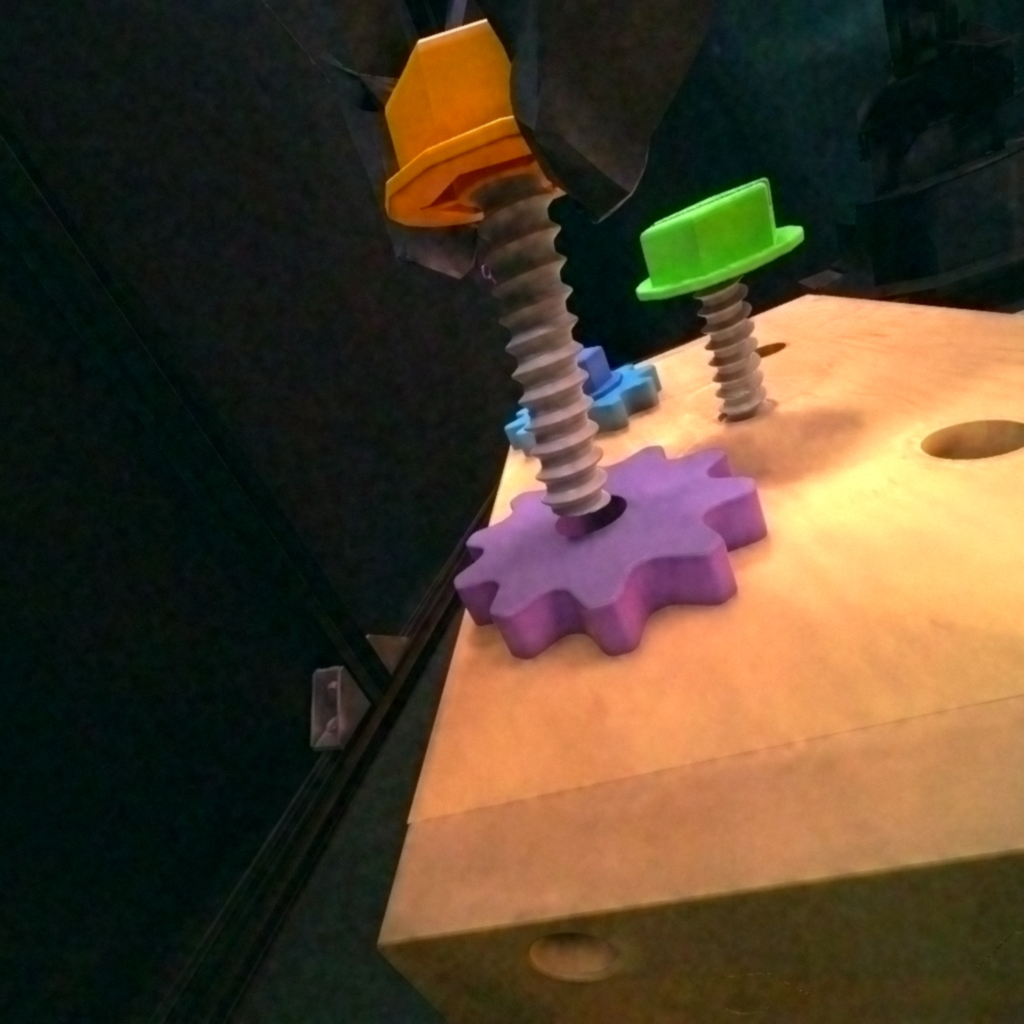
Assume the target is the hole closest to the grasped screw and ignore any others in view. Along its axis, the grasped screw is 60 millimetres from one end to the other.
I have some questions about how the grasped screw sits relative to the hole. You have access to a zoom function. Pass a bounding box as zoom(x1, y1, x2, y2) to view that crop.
zoom(250, 180, 770, 700)
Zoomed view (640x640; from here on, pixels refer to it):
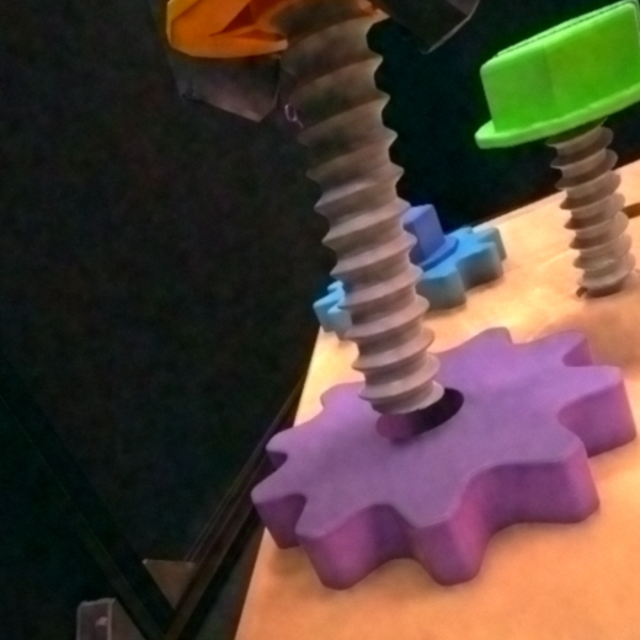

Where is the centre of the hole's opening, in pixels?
(418, 411)

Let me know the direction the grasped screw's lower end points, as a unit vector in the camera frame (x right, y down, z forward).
[0.24, 0.92, 0.31]

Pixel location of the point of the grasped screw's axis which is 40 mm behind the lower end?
(335, 74)

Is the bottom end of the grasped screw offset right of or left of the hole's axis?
Left

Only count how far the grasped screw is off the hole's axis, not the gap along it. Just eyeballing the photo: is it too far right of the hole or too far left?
It's too far left.

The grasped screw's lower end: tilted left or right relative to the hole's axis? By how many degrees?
Left, 10 deg

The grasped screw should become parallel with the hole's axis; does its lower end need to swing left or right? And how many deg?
Right, 10 deg

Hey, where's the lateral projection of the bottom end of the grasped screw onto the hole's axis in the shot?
(406, 382)

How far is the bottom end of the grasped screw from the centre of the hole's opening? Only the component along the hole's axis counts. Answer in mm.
4.9 mm

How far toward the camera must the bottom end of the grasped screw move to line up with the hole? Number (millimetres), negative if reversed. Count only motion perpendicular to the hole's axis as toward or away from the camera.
-5.6

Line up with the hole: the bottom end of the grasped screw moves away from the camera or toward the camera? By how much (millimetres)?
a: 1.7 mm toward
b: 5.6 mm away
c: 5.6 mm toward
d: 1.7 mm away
b

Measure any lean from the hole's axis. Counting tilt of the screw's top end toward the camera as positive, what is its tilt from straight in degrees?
-4°

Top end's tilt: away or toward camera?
away

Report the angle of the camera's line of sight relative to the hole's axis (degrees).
65 deg
